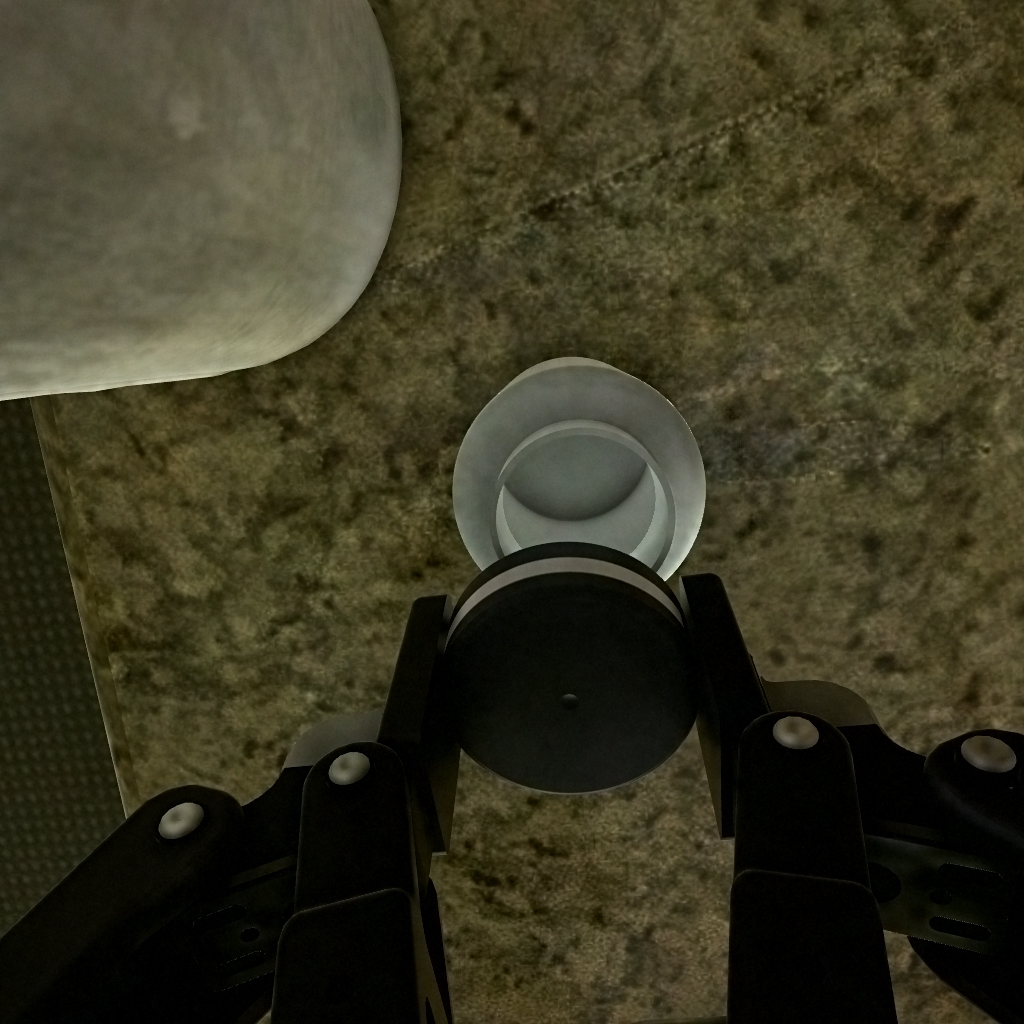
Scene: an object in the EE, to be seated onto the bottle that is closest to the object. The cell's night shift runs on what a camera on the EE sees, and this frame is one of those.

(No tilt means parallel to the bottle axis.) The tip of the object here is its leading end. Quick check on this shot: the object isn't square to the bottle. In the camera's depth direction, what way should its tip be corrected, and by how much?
Away from the camera, 14°
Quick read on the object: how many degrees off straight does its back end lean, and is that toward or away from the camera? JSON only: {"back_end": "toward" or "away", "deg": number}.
{"back_end": "away", "deg": 14}
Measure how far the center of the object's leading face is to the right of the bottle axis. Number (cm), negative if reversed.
-0.40
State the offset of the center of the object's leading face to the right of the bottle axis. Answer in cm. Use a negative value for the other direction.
-0.40
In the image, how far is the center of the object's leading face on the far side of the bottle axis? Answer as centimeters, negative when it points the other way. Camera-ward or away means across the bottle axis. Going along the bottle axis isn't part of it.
1.93
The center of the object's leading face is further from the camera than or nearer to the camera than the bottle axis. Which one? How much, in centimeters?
further, 1.93 cm
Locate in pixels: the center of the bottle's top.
(581, 520)
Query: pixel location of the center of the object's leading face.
(567, 644)
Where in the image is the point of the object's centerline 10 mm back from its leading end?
(568, 683)
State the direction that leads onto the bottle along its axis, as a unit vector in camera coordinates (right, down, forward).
[0.06, -0.22, 0.98]
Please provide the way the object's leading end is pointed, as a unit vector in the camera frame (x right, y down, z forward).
[0.04, -0.44, 0.90]
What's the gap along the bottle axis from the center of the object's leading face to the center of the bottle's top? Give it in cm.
Hard to tell from nearly end-on: about 0.00 to 1.20 cm. A look from the side would settle it.
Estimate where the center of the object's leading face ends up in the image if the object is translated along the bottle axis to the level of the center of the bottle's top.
(566, 629)
